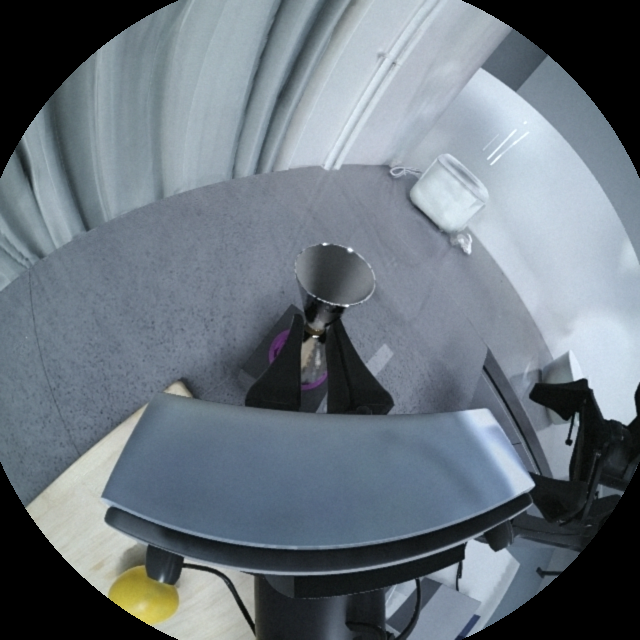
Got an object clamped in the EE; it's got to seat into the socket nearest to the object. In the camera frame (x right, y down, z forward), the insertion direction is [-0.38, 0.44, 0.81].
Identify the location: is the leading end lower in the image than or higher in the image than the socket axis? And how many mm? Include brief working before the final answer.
Leading end at [302, 359], socket at [300, 358]
Gap along the axis ≈ 13.0 mm
Pushed straight in, it lands at [298, 363]
Its miss has a component of 5.5 px toward the bottom of the picture
Scale that way ≈ 1.01 px/mm
Offset = 5.5 / 1.01 = 5.4 mm
=> 5.4 mm lower
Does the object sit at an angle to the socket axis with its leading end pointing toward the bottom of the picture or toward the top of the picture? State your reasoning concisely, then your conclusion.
Leading end at [302, 359]
50 mm back along its center line: [312, 332]
If it were straight, that would be at [325, 337]
The difference has a component of 3.9 px toward the top of the picture
At about 1.29 px/mm, that's 3.9 / 1.29 = 3.0 mm
Its tail end leans asin(3.0 / 50) = 3° that way, so its leading end points toward the bottom of the picture
=> Down
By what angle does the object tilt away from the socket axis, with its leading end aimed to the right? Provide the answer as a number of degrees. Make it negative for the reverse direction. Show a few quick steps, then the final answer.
Leading end at [302, 359]
50 mm back along its center line: [312, 332]
If it were straight, that would be at [325, 337]
The difference has a component of 12.3 px to the left
At about 1.33 px/mm, that's 12.3 / 1.33 = 9.2 mm
Its tail end leans asin(9.2 / 50) = 11° that way, so its leading end points to the right
=> 11
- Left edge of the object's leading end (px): [276, 357]
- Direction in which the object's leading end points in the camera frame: [-0.20, 0.52, 0.83]
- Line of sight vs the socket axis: 26°
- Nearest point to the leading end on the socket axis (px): [305, 353]
